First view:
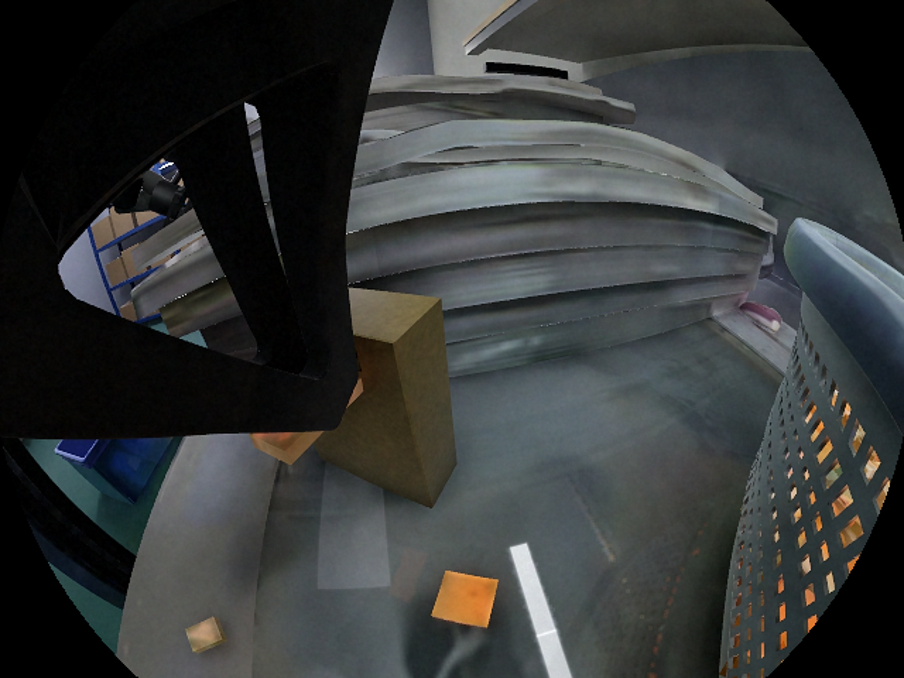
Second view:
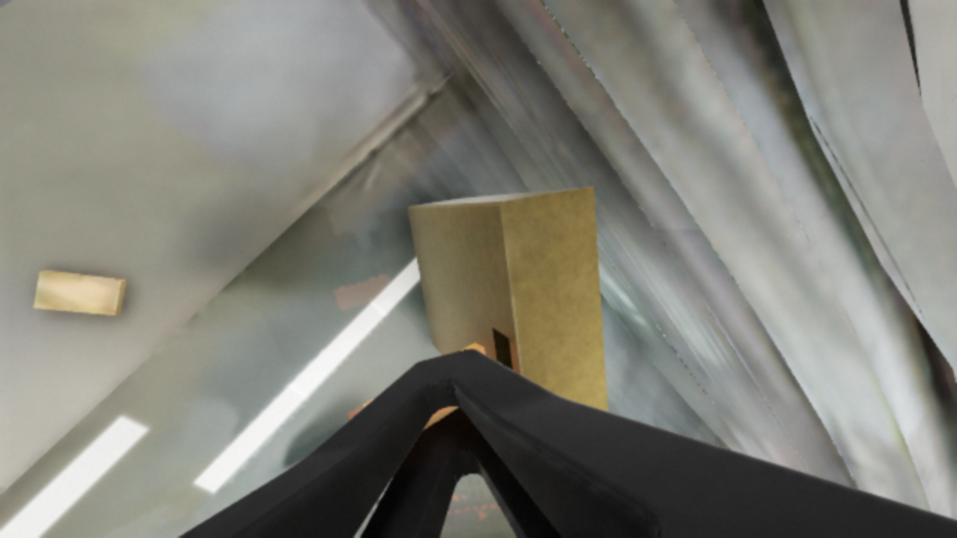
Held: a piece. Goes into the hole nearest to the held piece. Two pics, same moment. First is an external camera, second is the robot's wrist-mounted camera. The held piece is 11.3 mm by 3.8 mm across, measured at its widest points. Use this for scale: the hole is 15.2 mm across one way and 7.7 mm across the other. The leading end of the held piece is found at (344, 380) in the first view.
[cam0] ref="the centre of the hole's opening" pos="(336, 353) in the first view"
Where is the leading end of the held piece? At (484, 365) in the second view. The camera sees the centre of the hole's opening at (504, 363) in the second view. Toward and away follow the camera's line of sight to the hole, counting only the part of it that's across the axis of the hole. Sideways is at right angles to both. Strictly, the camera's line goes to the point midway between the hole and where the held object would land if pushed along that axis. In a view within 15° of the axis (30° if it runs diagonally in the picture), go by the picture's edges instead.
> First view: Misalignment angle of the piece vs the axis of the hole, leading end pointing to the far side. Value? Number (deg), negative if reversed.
11
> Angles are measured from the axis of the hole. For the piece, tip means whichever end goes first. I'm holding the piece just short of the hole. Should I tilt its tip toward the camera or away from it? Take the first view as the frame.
Toward the camera.
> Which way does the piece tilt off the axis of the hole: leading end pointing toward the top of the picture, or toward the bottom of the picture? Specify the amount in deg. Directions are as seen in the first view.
Down, 2 degrees
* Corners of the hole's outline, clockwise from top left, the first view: (312, 336), (355, 346), (362, 372), (320, 359)
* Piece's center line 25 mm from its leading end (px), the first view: (279, 439)
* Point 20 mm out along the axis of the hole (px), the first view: (280, 402)
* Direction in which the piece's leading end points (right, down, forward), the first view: [0.31, -0.39, 0.87]
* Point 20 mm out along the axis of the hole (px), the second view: (420, 394)
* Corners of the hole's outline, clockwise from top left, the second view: (492, 327), (508, 338), (516, 400), (500, 385)
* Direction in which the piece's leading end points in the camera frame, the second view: [0.80, -0.35, 0.49]
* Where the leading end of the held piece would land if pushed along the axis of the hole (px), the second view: (492, 362)
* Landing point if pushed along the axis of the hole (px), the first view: (349, 375)
